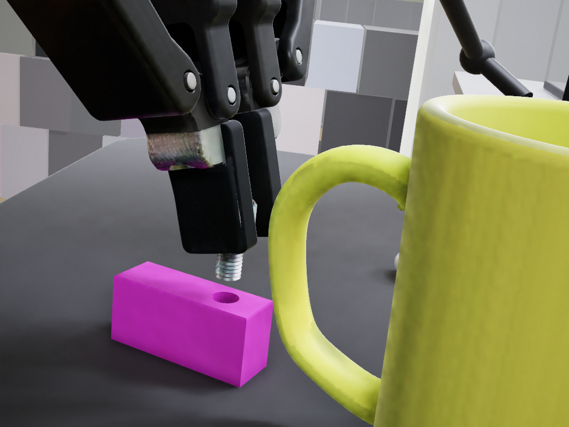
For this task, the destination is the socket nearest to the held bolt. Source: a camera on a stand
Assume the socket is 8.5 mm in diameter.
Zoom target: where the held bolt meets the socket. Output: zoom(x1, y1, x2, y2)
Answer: zoom(160, 210, 260, 310)
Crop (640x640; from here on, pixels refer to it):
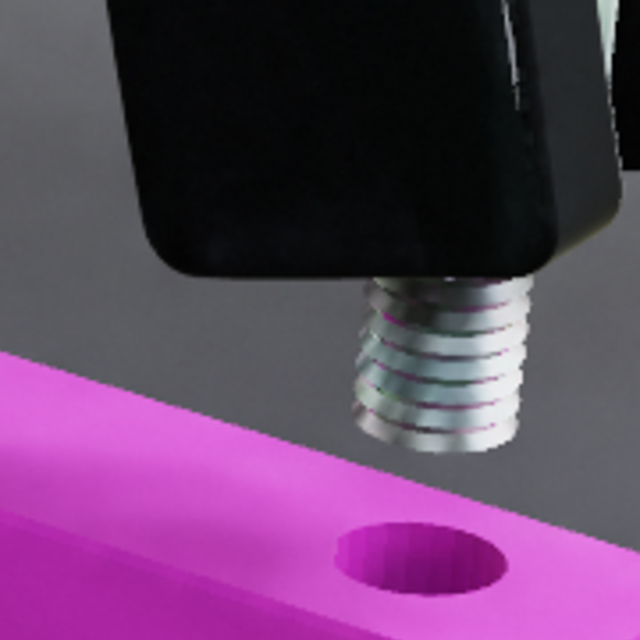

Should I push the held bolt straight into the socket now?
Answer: Yes. It's lined up and straight, so push it straight in.

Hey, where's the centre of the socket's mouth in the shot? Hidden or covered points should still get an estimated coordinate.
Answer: (418, 558)

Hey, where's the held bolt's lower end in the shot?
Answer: (434, 417)

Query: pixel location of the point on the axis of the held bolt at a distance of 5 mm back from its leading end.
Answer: (444, 320)

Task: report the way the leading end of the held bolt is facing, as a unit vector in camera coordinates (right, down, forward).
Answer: [-0.12, 0.94, 0.32]

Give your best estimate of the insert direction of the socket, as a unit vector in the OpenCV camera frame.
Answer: [-0.11, 0.95, 0.29]

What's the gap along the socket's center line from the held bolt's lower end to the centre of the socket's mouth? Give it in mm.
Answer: 7 mm

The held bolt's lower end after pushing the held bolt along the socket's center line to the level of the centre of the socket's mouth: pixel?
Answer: (421, 558)
